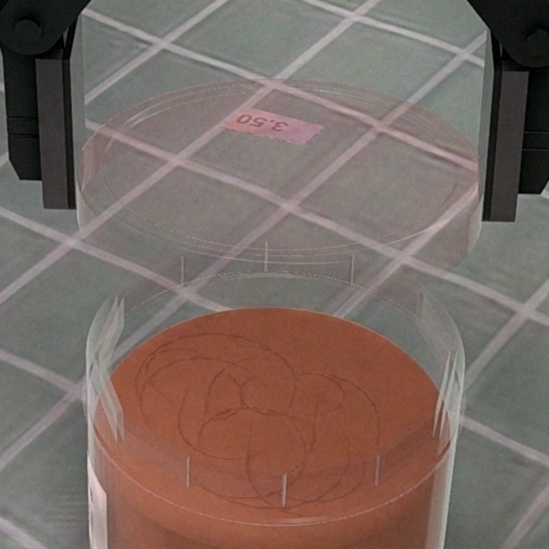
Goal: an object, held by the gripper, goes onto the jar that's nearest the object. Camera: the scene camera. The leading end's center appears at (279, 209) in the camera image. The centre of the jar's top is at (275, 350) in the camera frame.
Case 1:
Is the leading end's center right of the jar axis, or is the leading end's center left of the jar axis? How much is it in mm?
0.5 mm left

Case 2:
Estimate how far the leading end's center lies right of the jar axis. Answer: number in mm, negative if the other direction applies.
-0.5

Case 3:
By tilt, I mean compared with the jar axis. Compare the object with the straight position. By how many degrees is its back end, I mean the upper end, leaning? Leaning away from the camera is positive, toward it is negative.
+8°

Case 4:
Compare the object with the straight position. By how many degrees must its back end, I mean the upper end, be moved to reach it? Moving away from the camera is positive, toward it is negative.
-8°

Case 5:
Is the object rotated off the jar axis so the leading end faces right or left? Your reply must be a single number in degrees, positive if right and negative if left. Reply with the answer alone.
1

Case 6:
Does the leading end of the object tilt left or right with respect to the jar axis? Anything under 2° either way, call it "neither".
neither

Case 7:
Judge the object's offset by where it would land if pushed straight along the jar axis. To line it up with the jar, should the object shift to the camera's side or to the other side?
the camera's side

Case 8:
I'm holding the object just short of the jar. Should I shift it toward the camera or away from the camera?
I should shift it toward the camera.
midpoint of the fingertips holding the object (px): (279, 208)
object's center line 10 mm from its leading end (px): (280, 165)
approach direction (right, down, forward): [-0.01, 0.77, 0.64]
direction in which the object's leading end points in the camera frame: [-0.01, 0.86, 0.52]
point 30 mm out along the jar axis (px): (280, 235)
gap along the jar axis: 26.3 mm
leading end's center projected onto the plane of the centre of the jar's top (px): (275, 308)
